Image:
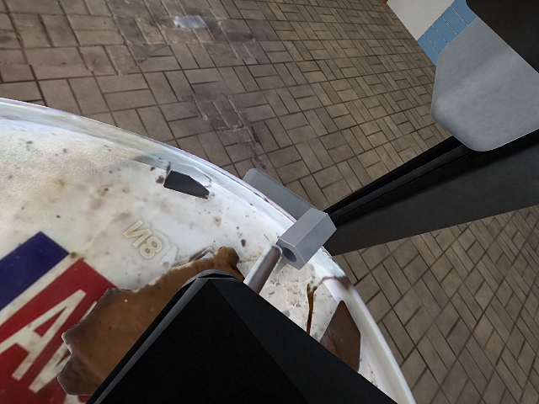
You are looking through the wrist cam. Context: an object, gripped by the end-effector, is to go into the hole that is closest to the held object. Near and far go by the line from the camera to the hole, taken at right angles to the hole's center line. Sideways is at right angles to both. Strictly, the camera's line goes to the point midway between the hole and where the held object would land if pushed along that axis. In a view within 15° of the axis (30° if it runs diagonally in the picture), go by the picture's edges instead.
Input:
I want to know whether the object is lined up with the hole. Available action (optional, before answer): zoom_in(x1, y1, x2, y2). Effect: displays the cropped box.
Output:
zoom_in(210, 200, 310, 300)
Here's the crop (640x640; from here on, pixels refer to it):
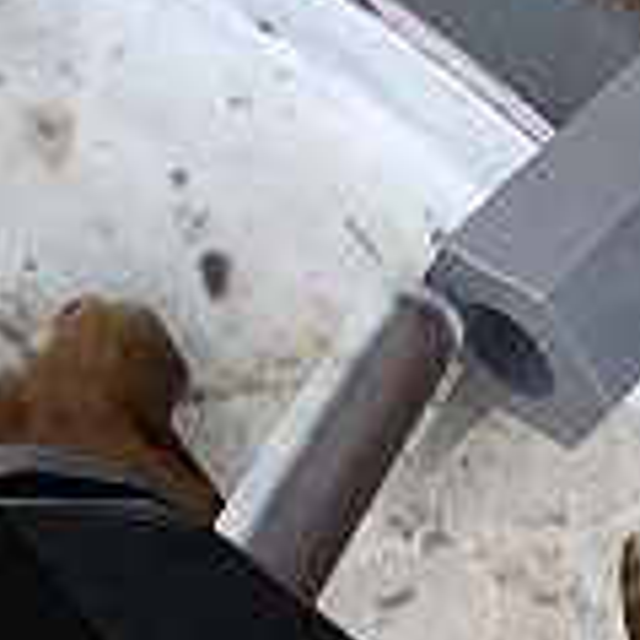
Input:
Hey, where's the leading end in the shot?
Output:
[422, 307]
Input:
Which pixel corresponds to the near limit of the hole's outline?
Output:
[526, 332]
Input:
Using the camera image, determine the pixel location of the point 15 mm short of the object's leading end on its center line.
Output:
[327, 462]
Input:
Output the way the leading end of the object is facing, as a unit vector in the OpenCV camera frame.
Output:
[0.51, -0.69, 0.52]
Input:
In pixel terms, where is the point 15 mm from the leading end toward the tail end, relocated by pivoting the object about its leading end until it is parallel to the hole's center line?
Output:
[294, 431]
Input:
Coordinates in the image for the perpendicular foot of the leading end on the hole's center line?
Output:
[494, 362]
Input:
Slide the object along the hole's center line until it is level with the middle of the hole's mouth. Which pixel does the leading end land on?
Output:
[434, 295]
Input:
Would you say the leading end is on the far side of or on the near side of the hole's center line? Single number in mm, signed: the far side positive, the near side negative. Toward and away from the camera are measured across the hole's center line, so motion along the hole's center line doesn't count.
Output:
3
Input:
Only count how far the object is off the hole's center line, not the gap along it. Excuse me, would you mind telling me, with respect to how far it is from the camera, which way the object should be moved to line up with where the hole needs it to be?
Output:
Nearer the camera
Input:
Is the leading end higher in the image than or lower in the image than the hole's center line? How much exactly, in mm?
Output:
7 mm higher
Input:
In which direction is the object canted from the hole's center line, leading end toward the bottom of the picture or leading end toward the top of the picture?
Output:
up
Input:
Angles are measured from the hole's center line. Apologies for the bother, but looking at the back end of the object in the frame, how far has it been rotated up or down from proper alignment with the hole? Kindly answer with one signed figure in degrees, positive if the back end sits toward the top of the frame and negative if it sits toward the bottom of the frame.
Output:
-13°
